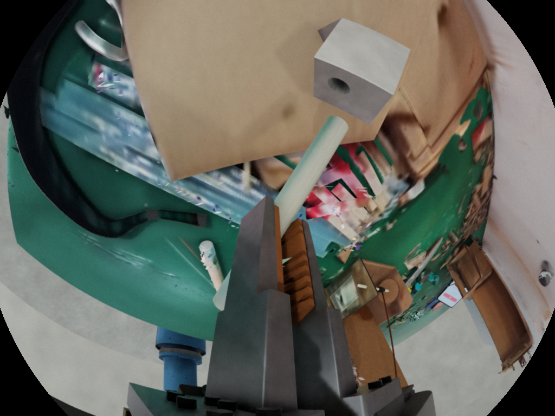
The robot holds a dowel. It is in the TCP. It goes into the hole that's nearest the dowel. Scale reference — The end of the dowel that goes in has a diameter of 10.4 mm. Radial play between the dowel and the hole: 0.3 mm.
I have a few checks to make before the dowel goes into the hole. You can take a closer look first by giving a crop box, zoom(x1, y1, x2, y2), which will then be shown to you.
zoom(270, 70, 420, 220)
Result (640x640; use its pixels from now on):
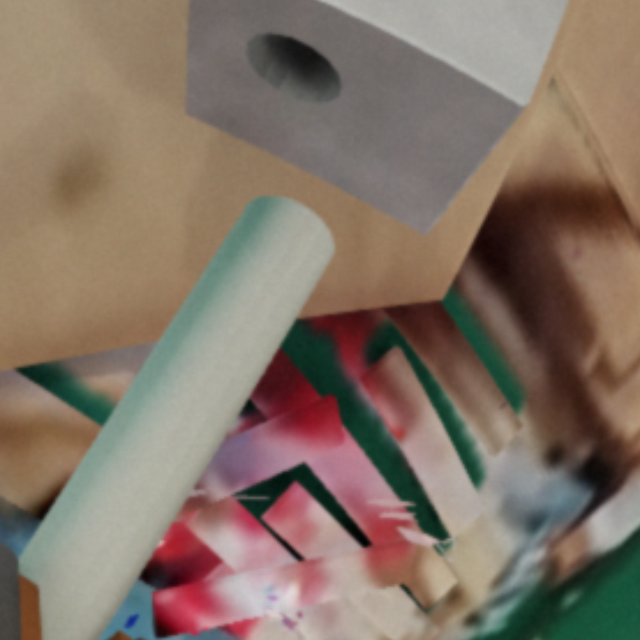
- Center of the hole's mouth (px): (293, 69)
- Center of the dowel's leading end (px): (294, 223)
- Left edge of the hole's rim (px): (245, 44)
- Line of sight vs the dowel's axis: 59 degrees
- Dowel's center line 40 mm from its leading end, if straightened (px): (117, 550)
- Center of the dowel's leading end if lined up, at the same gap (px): (235, 171)
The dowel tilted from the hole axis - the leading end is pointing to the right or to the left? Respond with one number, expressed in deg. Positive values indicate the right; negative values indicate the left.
4
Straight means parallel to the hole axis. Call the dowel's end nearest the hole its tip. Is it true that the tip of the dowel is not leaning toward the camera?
Yes
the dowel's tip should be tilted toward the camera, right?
yes
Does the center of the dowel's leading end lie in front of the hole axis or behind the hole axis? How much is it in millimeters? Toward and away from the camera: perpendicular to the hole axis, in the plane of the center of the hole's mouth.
Behind, 4.4 mm
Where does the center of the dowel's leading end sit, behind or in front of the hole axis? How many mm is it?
Behind, 4.4 mm
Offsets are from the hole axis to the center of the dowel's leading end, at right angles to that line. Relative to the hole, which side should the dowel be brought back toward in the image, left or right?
Left
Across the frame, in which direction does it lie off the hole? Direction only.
right
